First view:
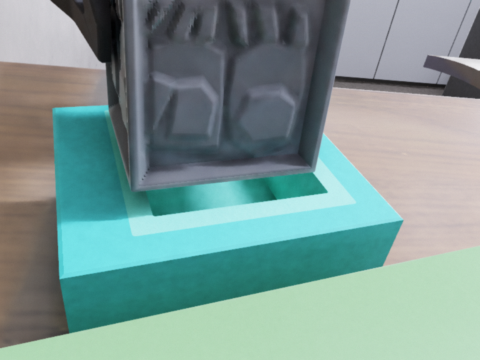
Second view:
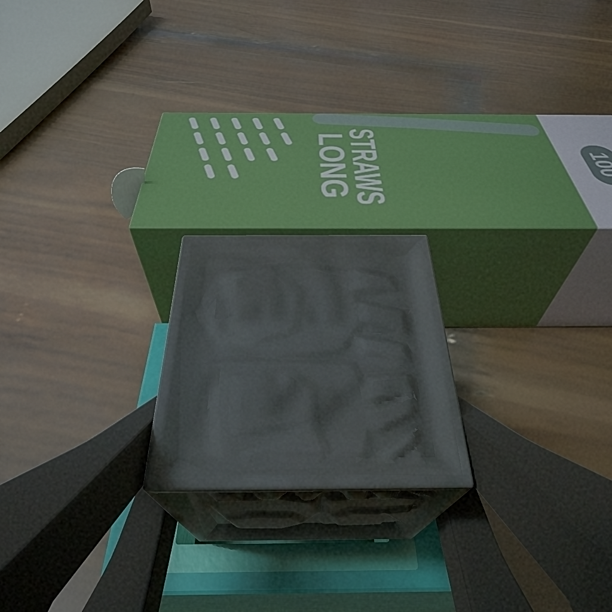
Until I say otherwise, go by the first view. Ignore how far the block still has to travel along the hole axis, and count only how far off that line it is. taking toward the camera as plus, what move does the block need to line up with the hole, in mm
-2 mm

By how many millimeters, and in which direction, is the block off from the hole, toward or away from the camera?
2 mm toward the camera

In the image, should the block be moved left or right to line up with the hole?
Right

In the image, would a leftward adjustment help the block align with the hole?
No

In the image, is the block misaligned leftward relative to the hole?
Yes

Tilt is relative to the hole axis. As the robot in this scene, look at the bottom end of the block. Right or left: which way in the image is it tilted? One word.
right

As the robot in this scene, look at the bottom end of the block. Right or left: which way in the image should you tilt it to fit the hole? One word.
left

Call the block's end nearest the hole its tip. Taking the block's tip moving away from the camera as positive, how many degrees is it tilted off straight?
-5°

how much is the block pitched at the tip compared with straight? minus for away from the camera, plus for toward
+5°

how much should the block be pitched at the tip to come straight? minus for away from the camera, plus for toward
-5°
